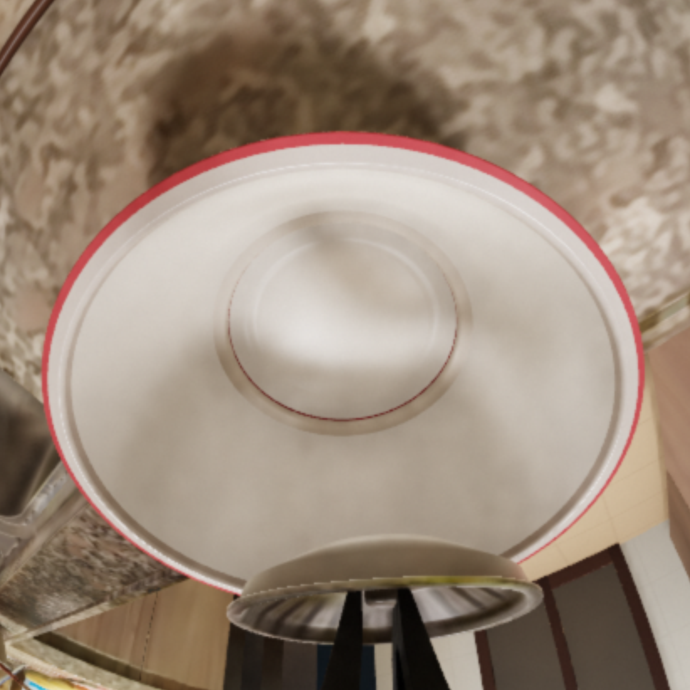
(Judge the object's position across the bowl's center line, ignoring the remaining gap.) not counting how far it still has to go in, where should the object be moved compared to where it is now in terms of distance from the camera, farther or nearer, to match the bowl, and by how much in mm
nearer, 26.6 mm
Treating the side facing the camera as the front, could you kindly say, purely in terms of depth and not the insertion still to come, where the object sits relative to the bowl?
Behind it
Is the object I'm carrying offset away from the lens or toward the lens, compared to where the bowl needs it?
It's offset away from the lens.
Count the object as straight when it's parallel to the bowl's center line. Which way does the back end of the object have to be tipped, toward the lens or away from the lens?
Toward the lens
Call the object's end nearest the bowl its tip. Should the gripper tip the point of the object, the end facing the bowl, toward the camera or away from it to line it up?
Away from it
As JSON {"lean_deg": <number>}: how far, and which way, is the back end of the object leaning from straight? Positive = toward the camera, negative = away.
{"lean_deg": -10.0}
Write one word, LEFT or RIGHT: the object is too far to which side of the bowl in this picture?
RIGHT
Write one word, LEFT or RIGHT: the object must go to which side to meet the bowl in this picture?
LEFT
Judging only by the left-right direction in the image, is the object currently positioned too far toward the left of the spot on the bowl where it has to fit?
No
